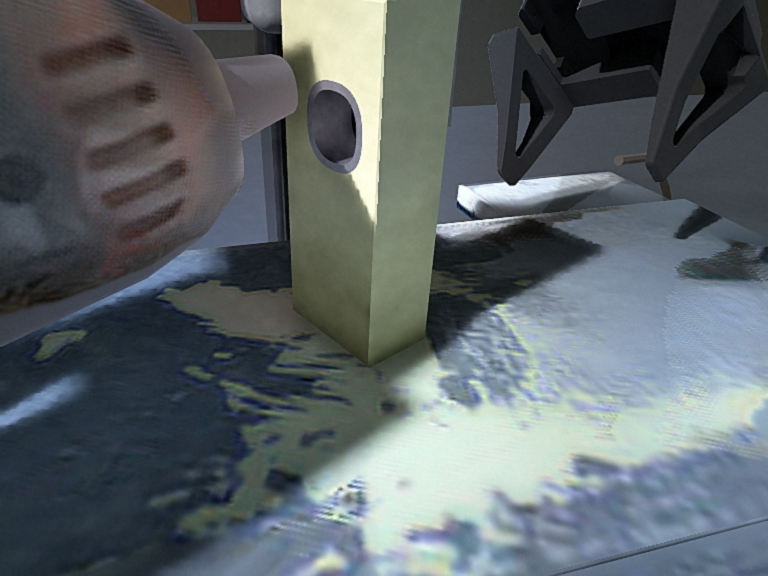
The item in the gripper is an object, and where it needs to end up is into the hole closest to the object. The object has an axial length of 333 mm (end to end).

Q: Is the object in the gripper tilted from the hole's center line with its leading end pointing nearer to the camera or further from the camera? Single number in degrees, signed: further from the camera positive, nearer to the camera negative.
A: 3
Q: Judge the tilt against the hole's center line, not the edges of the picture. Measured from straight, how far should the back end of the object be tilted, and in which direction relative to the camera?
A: 3°, away from the camera
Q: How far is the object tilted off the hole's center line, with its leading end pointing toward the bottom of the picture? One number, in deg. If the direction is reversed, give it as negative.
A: -8
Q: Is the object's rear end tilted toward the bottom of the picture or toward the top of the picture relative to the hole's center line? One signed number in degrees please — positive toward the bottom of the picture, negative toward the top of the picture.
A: 8
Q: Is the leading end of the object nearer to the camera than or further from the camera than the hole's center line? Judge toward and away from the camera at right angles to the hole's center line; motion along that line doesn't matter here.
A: further
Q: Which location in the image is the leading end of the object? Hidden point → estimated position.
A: (279, 84)
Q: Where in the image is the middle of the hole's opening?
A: (333, 127)
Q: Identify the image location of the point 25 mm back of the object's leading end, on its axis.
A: (202, 108)
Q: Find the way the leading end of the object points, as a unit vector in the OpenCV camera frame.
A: [0.68, -0.45, 0.58]
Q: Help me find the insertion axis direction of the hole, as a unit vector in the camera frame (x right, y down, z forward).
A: [0.74, -0.32, 0.59]
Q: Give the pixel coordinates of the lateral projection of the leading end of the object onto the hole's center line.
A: (302, 133)
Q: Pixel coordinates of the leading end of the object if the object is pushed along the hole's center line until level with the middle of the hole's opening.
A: (310, 80)
